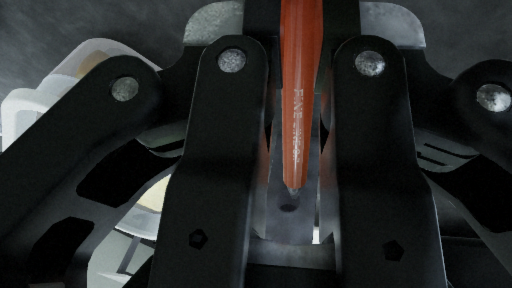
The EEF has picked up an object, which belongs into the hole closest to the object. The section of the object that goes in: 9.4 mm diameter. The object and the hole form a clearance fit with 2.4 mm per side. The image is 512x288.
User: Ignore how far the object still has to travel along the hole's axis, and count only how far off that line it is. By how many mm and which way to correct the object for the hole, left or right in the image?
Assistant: 3.7 mm left
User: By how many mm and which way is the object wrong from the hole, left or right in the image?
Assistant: 3.7 mm right
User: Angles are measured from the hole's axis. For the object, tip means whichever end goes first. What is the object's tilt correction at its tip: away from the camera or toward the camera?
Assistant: The tip needs 4° away from the camera.
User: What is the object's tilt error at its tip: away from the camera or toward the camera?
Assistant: The tip is off by 4° toward the camera.
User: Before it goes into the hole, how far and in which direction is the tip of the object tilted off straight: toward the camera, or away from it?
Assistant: 4° toward the camera
